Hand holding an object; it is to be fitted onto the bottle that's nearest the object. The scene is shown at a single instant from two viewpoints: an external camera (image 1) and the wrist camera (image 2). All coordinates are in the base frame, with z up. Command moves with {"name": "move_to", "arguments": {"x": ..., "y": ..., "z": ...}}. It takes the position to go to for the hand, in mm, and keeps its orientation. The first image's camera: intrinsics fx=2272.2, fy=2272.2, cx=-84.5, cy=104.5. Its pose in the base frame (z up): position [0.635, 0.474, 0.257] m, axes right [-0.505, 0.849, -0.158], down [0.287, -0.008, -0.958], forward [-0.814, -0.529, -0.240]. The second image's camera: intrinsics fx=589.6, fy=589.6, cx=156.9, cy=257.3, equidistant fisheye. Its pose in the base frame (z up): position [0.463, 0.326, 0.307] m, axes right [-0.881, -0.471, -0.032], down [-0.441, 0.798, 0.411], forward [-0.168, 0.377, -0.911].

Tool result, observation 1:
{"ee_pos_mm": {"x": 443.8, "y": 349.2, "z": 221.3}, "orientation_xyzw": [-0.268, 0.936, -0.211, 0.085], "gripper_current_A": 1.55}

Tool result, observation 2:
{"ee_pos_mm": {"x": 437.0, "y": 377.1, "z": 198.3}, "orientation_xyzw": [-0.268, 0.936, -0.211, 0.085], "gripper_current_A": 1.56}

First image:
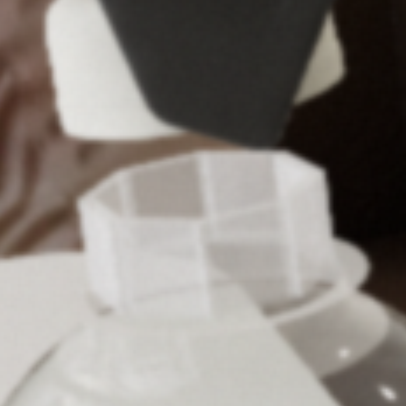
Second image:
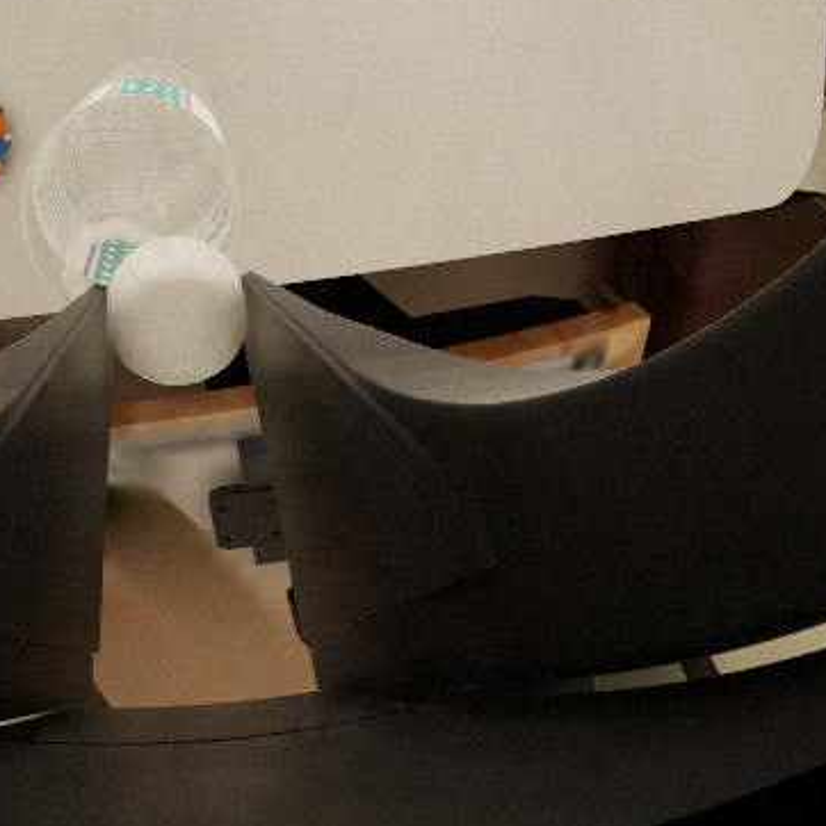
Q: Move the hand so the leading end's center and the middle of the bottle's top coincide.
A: {"name": "move_to", "arguments": {"x": 449.5, "y": 381.6, "z": 193.1}}
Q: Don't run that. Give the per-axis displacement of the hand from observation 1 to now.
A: {"x": -6.8, "y": 27.9, "z": -23.0}
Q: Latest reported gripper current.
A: 1.56 A
